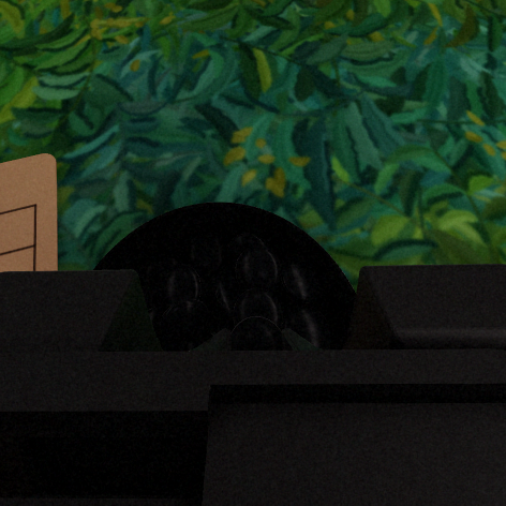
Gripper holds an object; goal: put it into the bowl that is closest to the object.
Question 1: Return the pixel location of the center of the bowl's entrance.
[214, 366]
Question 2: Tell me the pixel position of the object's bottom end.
[256, 351]
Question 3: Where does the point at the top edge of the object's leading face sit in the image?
[256, 317]
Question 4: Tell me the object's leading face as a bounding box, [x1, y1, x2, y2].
[227, 317, 287, 388]
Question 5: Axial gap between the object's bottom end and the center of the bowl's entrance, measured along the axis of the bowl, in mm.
Hard to tell from nearly end-on: roughly 1 to 20 mm. A side view would help.
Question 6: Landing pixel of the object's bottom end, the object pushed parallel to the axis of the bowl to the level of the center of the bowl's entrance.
[255, 350]
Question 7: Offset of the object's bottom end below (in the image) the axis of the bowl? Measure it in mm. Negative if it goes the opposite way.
-5.5
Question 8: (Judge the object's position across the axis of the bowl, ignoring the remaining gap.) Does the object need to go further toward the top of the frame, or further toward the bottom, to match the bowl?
Further toward the bottom
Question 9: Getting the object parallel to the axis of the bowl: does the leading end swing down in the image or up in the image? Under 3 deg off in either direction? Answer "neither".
Up
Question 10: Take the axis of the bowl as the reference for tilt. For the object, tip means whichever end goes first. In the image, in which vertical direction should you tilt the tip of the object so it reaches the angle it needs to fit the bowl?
Up
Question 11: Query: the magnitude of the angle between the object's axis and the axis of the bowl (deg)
9
